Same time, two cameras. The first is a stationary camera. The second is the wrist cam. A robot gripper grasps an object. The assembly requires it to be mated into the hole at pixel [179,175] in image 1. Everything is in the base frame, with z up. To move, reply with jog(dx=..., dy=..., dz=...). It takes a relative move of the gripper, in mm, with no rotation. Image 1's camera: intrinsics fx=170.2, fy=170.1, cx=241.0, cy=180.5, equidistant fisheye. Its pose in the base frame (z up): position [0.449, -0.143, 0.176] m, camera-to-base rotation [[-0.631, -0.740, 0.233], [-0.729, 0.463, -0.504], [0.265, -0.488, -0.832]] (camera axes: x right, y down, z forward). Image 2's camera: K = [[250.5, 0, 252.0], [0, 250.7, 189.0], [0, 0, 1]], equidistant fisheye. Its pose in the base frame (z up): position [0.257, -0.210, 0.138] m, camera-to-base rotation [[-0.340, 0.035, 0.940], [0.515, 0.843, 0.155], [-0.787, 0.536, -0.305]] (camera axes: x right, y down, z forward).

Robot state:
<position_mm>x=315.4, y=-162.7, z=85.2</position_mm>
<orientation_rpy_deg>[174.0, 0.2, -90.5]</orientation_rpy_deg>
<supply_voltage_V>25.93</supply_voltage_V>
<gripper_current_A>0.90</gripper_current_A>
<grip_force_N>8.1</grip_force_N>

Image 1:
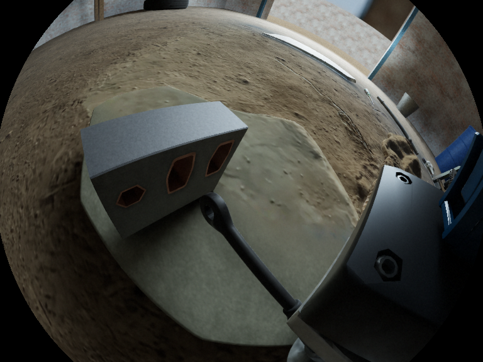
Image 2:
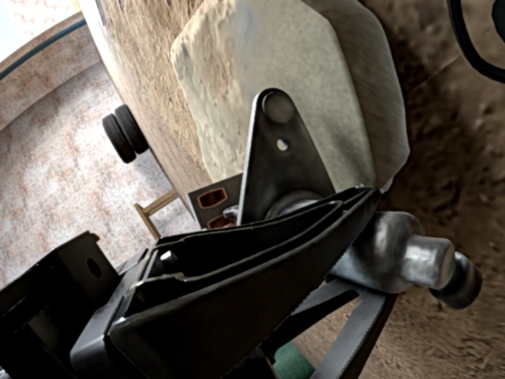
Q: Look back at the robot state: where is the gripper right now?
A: x=315.4, y=-162.7, z=85.2

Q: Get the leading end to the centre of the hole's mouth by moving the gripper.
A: jog(dx=11.3, dy=7.5, dz=11.3)

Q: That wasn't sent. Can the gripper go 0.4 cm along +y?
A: jog(dx=0.0, dy=4.0, dz=0.0)
